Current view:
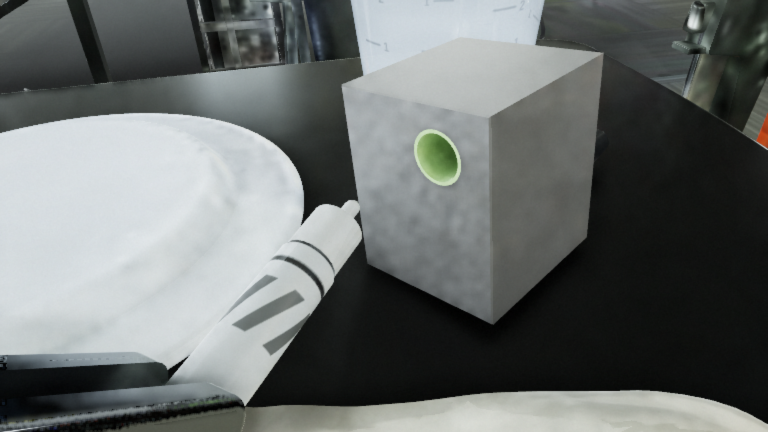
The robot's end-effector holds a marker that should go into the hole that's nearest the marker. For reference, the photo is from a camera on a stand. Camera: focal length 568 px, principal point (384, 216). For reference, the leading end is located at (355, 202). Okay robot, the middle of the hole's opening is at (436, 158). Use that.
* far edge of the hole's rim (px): (421, 166)
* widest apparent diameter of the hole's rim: 52 px
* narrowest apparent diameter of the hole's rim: 36 px
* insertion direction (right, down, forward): [0.69, -0.43, 0.58]
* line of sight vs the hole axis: 47°
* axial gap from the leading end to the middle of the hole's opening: 27.6 mm
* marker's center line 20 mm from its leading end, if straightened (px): (278, 247)
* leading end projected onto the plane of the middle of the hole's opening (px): (440, 154)
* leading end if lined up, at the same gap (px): (353, 206)

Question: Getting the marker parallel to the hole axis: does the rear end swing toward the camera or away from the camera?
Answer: away

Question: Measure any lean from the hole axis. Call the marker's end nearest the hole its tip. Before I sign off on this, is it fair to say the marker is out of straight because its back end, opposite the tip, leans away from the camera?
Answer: No

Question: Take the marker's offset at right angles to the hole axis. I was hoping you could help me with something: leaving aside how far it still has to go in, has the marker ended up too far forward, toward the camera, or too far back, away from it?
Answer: forward

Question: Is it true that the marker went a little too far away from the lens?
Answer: No

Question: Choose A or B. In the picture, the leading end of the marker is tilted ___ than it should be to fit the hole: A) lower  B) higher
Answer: B

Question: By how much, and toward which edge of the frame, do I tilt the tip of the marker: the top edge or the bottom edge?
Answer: 17° toward the bottom edge
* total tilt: 18°
